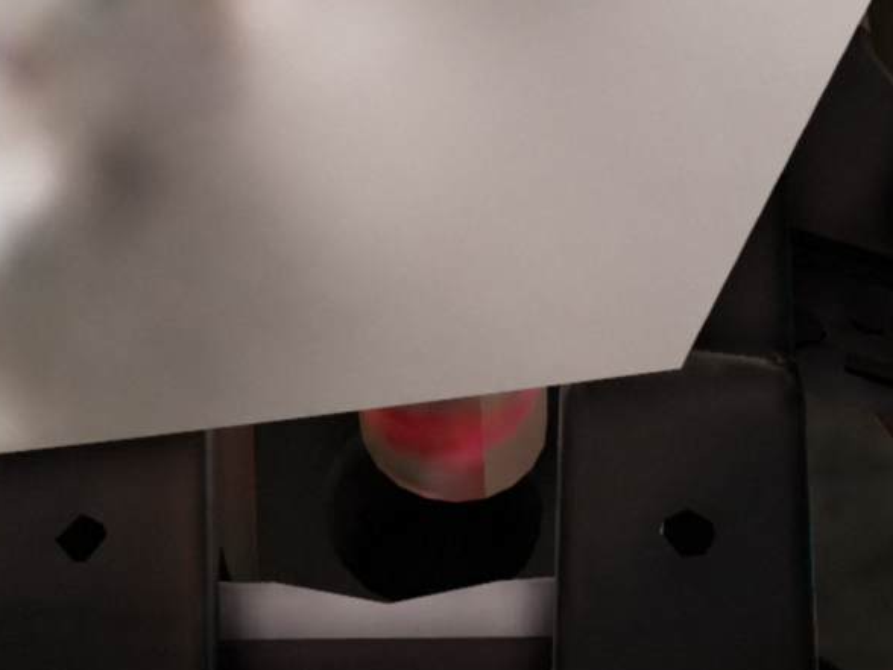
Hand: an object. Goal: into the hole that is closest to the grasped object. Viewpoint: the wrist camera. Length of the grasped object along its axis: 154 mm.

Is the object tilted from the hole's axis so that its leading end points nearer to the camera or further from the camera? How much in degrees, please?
7 degrees nearer
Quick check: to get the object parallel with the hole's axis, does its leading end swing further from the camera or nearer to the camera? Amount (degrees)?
7 degrees further
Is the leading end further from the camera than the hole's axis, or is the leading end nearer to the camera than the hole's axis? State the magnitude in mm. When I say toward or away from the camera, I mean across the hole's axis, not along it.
7 mm further
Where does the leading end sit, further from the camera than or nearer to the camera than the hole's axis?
Further
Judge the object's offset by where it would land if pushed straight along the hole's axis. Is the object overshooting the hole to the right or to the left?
right
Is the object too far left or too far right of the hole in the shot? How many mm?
Right, 3 mm
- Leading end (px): (453, 420)
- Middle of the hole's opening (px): (431, 505)
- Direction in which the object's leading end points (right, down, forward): [0.10, 0.67, 0.74]
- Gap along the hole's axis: 4 mm
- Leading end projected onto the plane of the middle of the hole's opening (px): (455, 435)
